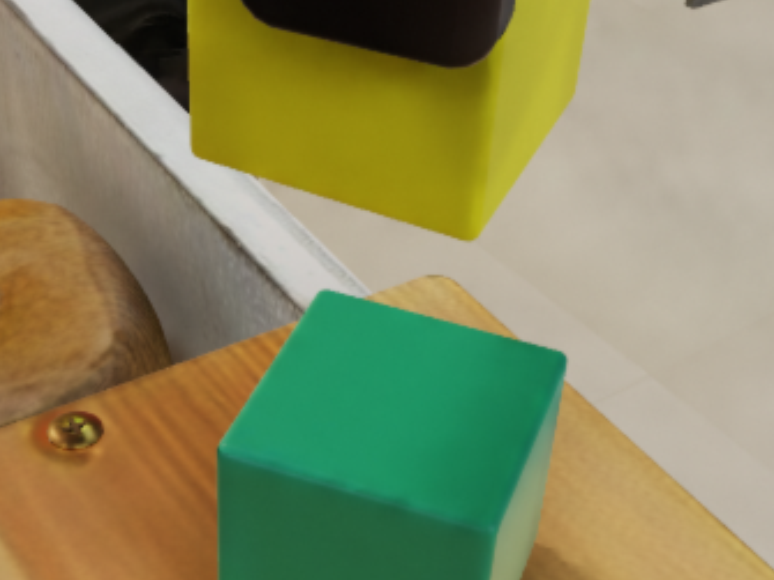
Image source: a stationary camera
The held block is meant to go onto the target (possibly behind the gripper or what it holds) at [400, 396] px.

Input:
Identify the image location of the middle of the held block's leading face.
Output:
[389, 127]
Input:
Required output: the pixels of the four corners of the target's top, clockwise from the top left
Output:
[321, 283], [570, 350], [495, 530], [214, 446]
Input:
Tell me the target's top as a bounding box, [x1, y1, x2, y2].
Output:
[214, 283, 570, 530]
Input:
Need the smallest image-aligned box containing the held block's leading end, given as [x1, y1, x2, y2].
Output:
[185, 26, 576, 250]
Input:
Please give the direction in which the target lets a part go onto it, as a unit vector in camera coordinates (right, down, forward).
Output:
[-0.06, 0.78, 0.63]
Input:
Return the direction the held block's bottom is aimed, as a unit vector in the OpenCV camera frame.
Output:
[-0.06, 0.77, 0.64]
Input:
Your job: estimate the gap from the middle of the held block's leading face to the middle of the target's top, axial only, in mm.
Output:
26
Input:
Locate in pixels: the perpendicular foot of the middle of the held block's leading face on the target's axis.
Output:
[419, 190]
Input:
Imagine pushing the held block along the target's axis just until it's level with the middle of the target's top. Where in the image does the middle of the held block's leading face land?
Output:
[374, 329]
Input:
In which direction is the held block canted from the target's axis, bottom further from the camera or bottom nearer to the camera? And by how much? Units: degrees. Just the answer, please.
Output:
1° further
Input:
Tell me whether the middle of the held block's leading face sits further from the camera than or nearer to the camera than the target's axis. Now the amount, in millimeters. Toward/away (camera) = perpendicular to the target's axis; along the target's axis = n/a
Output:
11 mm further
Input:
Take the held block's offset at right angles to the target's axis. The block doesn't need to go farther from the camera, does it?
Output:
No, it doesn't.
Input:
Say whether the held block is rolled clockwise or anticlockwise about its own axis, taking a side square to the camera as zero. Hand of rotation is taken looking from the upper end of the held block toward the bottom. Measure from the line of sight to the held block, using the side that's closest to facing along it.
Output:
clockwise
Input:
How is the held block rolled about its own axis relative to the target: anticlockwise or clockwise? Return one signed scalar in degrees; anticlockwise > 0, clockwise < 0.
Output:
-4
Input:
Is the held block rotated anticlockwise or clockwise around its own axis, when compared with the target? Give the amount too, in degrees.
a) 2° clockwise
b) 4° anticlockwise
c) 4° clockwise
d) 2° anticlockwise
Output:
c
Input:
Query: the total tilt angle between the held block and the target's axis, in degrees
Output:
1
